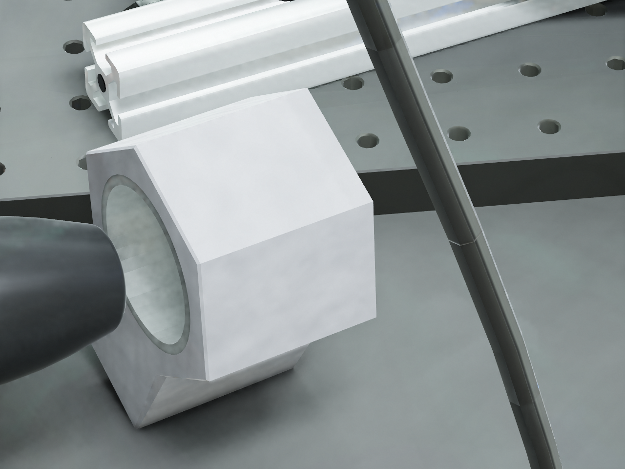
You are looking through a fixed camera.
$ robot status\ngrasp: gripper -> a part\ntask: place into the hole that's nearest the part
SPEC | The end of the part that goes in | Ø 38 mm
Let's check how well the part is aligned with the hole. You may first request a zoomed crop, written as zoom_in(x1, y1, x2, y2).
zoom_in(0, 80, 320, 400)
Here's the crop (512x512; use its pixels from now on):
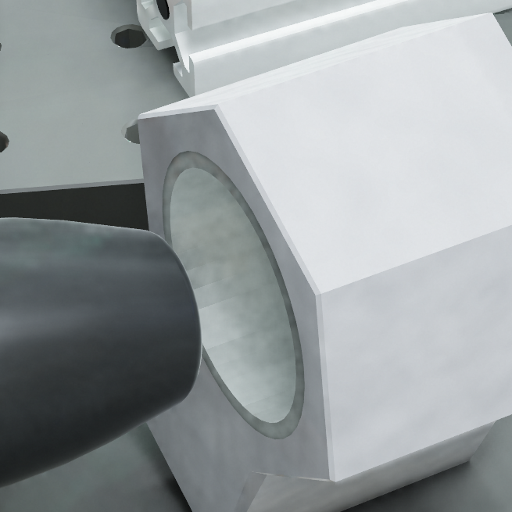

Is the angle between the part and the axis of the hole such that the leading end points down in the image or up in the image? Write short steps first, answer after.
Leading end at [167, 315]
20 mm back along its center line: [39, 341]
If it were straight, that would be at [40, 361]
The difference has a component of 18.9 px up in the image
At about 7.14 px/mm, that's 18.9 / 7.14 = 2.6 mm
Its back end leans asin(2.6 / 20) = 7° that way, so its leading end points down in the image
Answer: Down

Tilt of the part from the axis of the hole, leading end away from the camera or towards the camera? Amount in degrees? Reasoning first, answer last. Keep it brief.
Leading end at [167, 315]
20 mm back along its center line: [39, 341]
If it were straight, that would be at [40, 361]
The difference has a component of 3.8 px towards the camera
At about 2.12 px/mm, that's 3.8 / 2.12 = 1.8 mm
Its back end leans asin(1.8 / 20) = 5° that way, so its leading end points away from the camera
Answer: Away, 5 deg
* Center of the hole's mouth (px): [231, 295]
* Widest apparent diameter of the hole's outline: 268 px
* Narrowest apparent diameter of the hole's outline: 92 px
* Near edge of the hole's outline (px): [276, 279]
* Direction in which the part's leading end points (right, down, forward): [0.86, -0.17, 0.49]
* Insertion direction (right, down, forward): [0.86, -0.31, 0.41]
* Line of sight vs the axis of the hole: 70 deg

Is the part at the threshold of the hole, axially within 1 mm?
No
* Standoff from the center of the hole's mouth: 10.1 mm
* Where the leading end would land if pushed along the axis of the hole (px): [230, 293]
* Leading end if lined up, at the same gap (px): [168, 318]
